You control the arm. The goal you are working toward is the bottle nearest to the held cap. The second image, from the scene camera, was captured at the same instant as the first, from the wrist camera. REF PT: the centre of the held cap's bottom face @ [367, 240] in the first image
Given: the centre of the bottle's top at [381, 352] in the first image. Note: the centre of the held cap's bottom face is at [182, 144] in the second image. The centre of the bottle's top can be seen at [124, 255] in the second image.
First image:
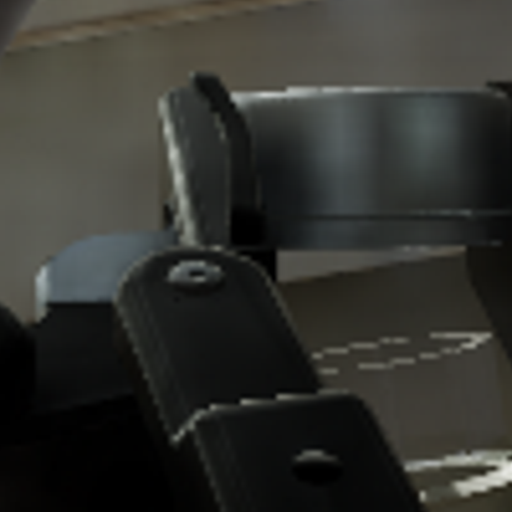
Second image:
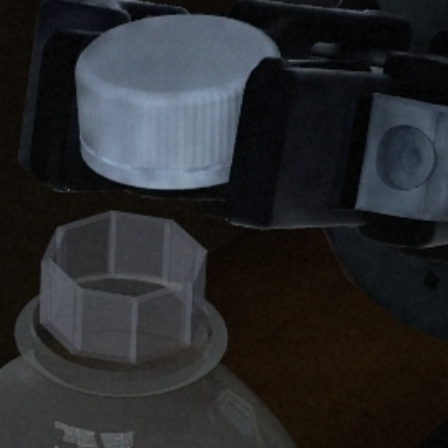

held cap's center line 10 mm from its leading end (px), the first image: [365, 136]
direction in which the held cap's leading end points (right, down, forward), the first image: [0.02, 1.00, 0.00]
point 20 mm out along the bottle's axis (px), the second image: [129, 132]
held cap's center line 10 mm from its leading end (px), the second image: [178, 79]
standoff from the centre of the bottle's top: 12.3 mm
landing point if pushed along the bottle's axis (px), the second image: [179, 218]
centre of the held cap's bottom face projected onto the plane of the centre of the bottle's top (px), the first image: [385, 366]

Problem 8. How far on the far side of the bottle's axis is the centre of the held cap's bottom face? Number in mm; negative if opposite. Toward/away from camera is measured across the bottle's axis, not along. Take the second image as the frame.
+10.2

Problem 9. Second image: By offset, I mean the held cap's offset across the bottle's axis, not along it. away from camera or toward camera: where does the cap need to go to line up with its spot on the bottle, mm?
toward camera, 10.2 mm

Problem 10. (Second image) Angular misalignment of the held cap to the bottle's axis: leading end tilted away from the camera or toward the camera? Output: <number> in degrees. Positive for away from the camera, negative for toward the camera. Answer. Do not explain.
-6

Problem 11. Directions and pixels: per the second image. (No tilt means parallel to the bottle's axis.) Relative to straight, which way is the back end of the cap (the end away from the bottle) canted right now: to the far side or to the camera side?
Far side

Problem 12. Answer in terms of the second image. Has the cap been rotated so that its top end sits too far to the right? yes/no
no

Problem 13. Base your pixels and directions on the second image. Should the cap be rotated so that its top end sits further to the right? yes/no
yes

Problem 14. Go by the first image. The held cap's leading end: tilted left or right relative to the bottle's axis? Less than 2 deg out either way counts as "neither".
left

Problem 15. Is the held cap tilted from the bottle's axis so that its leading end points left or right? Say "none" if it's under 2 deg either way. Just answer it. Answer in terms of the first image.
left
